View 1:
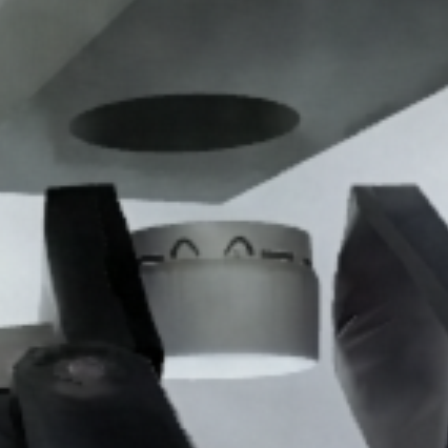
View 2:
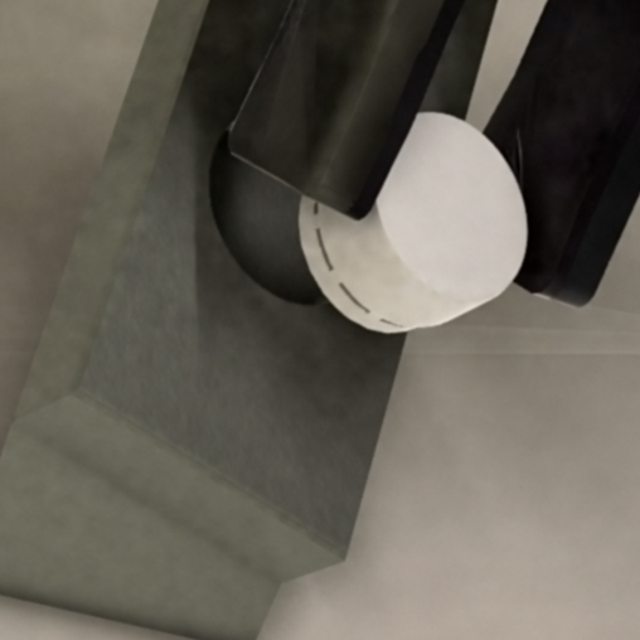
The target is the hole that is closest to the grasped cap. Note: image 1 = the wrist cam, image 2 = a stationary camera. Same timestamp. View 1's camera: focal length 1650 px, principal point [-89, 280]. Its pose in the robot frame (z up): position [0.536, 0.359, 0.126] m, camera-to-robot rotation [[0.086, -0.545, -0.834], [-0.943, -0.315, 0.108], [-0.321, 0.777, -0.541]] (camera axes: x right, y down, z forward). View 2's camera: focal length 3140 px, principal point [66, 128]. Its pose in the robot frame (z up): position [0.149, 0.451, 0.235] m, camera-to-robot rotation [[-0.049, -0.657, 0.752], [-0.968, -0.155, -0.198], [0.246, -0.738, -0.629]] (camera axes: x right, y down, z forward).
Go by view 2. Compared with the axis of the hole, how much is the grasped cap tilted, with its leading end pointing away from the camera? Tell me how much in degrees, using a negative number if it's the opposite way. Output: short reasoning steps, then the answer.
Leading end at [373, 242]
10 mm back along its center line: [432, 215]
If it were straight, that would be at [431, 214]
The difference has a component of 0.3 px away from the camera
At about 6.75 px/mm, that's 0.3 / 6.75 = 0.0 mm
Its tail end leans asin(0.0 / 10) = 0° that way
So: 0
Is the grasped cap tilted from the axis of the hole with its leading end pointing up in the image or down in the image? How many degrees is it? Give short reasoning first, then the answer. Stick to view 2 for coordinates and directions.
Leading end at [373, 242]
10 mm back along its center line: [432, 215]
If it were straight, that would be at [431, 214]
The difference has a component of 0.7 px down in the image
At about 9.42 px/mm, that's 0.7 / 9.42 = 0.1 mm
Its tail end leans asin(0.1 / 10) = 1° that way, so its leading end points up in the image
So: 1° up
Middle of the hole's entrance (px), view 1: [183, 125]
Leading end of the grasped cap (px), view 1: [209, 239]
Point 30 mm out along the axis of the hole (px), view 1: [190, 420]
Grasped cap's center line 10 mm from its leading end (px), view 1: [212, 334]
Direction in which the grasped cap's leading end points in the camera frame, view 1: [0.00, -0.99, 0.16]
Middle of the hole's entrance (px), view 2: [293, 205]
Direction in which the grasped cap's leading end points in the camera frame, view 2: [-0.55, 0.31, 0.77]
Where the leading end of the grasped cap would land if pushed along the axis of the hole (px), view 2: [314, 269]
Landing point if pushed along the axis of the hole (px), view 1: [206, 141]
